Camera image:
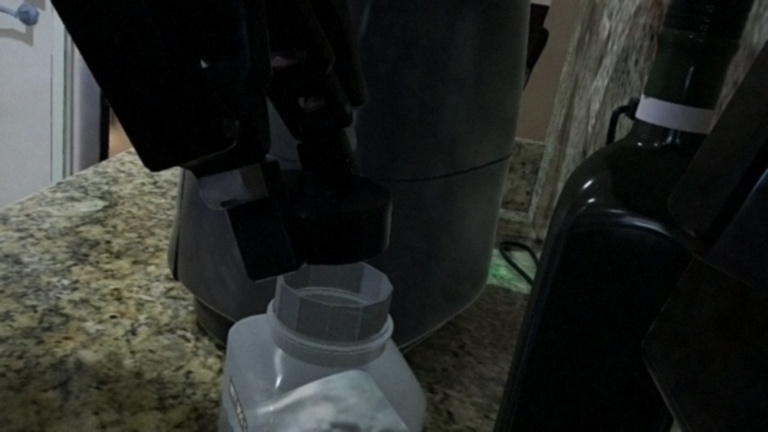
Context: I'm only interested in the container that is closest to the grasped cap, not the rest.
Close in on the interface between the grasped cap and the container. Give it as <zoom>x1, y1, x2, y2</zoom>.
<zoom>190, 100, 510, 420</zoom>
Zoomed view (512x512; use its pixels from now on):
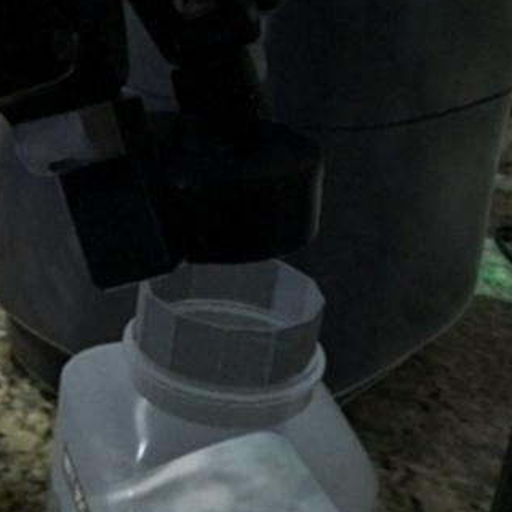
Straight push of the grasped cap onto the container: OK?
No. Tilt the grasped cap's tail end 4.0° to the right, pivoting on its leading end. Move the grasped cap 11 mm to the right and 24 mm away from the viewer. Then slide it straight on.
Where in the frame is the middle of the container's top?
(233, 286)
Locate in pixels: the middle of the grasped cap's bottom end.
(201, 218)
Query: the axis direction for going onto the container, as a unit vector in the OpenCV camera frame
[-0.17, 0.93, 0.33]
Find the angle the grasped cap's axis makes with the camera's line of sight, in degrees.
68.9°
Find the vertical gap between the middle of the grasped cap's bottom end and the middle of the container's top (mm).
27 mm
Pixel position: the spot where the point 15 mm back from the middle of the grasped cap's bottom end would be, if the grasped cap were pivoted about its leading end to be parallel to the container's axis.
(209, 159)
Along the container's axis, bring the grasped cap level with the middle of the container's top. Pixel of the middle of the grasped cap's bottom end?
(186, 321)
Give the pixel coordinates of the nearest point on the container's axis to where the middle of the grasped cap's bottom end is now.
(249, 190)
